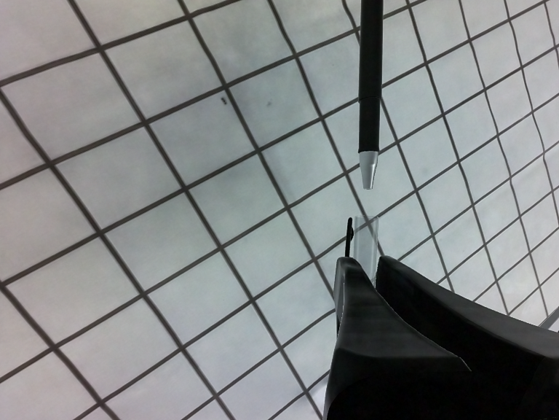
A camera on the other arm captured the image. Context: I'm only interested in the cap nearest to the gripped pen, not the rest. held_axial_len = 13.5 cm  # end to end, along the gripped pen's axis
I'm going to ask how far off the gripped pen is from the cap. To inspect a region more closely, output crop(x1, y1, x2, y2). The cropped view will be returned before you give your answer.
crop(300, 110, 440, 250)
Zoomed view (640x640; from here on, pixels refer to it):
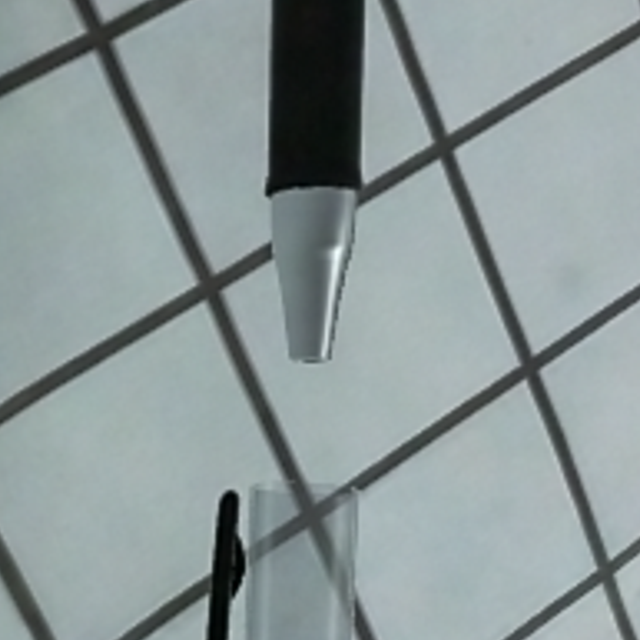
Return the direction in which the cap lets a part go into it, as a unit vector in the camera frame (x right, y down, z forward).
[-0.01, 1.00, 0.10]
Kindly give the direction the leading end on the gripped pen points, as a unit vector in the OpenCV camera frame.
[-0.02, 1.00, 0.02]
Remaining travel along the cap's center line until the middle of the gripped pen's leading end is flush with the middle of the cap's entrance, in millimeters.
12 mm
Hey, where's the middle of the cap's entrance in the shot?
(304, 488)
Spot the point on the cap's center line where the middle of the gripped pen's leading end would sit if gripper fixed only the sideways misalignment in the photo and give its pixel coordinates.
(309, 362)
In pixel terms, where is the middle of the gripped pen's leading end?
(309, 362)
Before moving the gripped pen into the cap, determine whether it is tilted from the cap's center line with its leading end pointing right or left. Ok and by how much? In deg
right, 1 degree
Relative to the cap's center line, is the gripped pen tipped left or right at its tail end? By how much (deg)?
left, 1 degree
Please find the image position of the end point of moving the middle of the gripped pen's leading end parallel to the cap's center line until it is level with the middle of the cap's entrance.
(303, 488)
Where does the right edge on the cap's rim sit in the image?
(355, 490)
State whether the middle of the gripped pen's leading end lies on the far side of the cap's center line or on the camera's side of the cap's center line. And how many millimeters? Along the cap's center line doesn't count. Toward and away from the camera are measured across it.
Hard to tell from this view: somewhere between 7 mm to the camera's side and 5 mm to the far side. A closer look or another angle would help.
